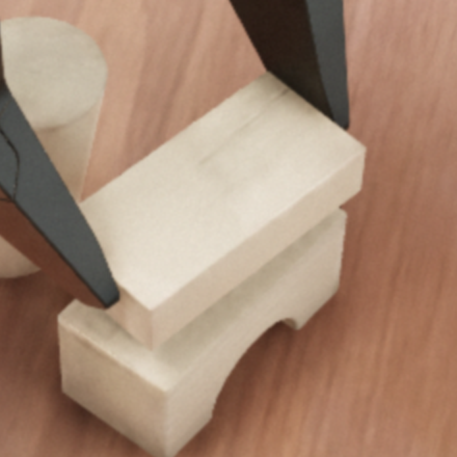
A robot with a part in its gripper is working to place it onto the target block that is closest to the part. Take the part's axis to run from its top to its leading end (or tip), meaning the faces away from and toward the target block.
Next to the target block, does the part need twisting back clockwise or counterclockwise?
counterclockwise
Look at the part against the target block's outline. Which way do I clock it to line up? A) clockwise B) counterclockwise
B
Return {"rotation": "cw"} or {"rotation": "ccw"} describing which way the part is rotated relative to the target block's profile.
{"rotation": "cw"}
